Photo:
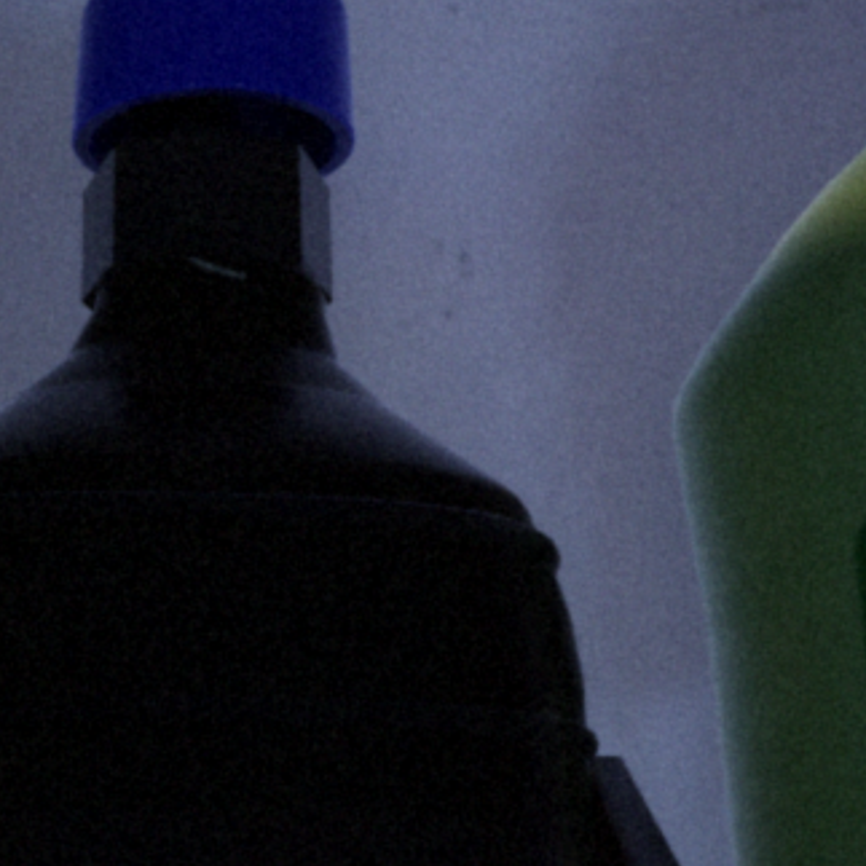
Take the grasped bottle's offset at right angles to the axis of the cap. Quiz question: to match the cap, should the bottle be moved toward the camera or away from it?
Away from it
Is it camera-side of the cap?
Yes.
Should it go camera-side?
No.
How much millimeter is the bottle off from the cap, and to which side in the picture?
0.7 mm to the left
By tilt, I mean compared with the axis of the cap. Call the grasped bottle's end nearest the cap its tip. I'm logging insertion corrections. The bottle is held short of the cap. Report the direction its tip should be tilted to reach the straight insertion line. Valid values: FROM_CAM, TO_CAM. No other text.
TO_CAM
